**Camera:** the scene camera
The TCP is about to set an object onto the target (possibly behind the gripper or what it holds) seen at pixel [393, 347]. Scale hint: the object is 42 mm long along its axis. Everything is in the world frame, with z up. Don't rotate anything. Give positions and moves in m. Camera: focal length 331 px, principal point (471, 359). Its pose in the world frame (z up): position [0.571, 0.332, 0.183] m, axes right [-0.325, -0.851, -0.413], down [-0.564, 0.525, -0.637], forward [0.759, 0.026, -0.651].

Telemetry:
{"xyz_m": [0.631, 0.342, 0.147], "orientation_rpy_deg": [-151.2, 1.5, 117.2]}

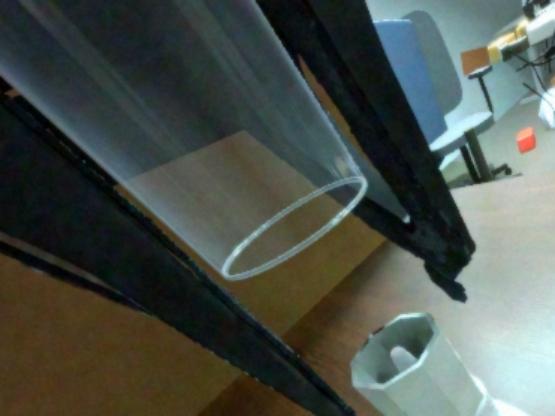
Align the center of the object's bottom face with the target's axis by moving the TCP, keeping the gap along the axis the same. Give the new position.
[0.628, 0.342, 0.147]
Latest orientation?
[-151.2, 1.5, 117.2]
